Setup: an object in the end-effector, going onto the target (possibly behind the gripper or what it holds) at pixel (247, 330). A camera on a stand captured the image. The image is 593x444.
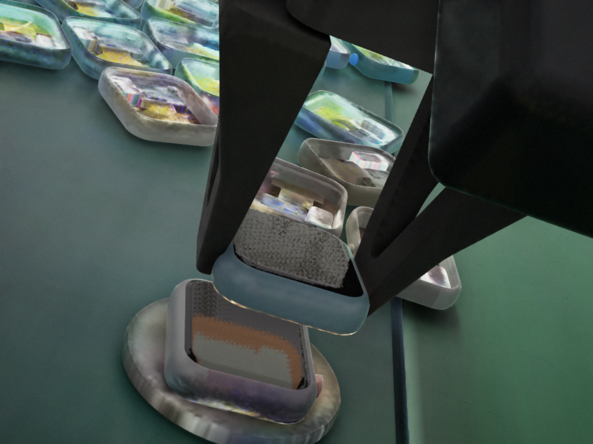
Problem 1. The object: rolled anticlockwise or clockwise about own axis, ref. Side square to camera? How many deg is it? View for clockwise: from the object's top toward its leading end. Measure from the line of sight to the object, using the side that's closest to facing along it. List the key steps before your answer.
Across its leading end, its midline runs from (208, 259) to (350, 301)
Square to the camera, that would run from (210, 252) to (350, 309)
So it's rolled about 14° anticlockwise
Answer: Anticlockwise, 14°

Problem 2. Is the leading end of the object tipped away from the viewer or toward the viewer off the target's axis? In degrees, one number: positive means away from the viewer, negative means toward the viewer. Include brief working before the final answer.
If it were straight, the object would be seen about 62° from end-on
It's seen about 68° from end-on
Its top leans 68 - 62 = 6° away from the viewer, so its leading end points toward the viewer
Answer: -6

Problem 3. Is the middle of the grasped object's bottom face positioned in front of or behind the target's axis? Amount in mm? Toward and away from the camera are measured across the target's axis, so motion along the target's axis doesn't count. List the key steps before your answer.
Leading end at (280, 281), target at (247, 330)
Gap along the axis ≈ 15.3 mm
Pushed straight on, it lands at (259, 331)
Its miss has a component of 3.3 px away from the viewer
Scale that way ≈ 2.1 px/mm
Offset = 3.3 / 2.1 = 1.6 mm
Answer: Behind, 1.6 mm

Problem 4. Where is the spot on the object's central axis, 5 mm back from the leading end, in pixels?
(287, 263)

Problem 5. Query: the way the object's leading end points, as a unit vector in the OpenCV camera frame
[-0.35, 0.88, 0.32]

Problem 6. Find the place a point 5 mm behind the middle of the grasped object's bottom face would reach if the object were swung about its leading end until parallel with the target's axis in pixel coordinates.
(287, 264)

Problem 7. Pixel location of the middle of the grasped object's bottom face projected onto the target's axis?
(268, 279)
